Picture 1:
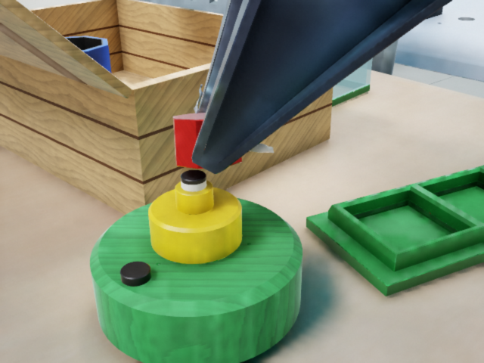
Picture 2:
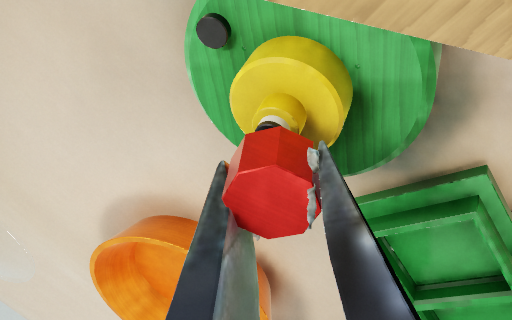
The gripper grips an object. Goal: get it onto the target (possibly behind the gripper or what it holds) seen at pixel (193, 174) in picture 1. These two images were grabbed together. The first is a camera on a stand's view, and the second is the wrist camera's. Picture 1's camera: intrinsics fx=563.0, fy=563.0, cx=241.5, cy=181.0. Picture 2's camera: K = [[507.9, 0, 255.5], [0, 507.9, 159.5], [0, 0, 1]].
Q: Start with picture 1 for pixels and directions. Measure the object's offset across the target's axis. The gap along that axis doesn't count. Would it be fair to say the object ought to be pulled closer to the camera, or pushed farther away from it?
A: pulled

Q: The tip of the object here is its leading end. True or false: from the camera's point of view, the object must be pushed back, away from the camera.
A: False

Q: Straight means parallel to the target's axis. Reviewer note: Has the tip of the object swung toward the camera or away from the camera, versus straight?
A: The tip has swung 14° toward the camera.

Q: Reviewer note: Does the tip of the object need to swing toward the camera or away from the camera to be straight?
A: The tip needs to swing 14° away from the camera.

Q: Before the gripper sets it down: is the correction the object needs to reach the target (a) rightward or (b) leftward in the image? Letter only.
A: b

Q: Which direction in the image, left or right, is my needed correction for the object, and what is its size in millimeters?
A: Left, 4.8 mm

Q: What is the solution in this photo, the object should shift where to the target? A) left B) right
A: A
